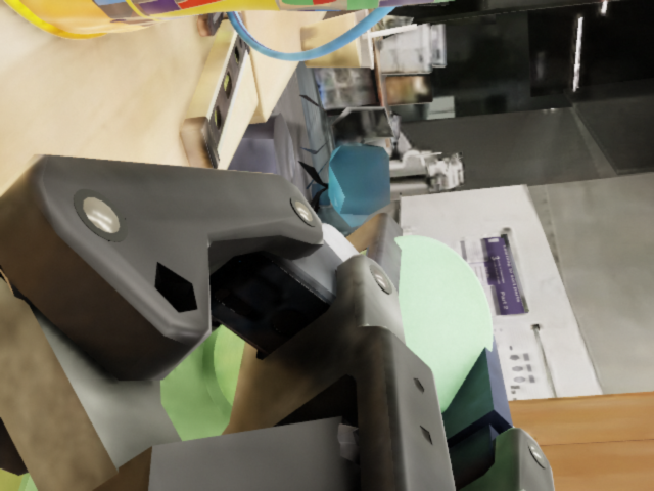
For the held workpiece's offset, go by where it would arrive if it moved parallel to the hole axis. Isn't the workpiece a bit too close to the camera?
Yes
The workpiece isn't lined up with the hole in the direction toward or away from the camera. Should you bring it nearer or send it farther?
Farther
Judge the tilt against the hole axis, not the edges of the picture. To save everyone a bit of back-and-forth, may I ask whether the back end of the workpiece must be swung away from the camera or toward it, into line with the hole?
Away
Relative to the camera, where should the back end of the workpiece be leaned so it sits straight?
Away from the camera
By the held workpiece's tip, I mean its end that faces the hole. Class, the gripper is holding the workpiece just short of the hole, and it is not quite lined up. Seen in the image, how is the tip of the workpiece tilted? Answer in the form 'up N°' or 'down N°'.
down 3°
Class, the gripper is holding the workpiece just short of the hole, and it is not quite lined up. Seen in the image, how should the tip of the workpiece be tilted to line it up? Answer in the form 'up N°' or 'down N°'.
up 3°
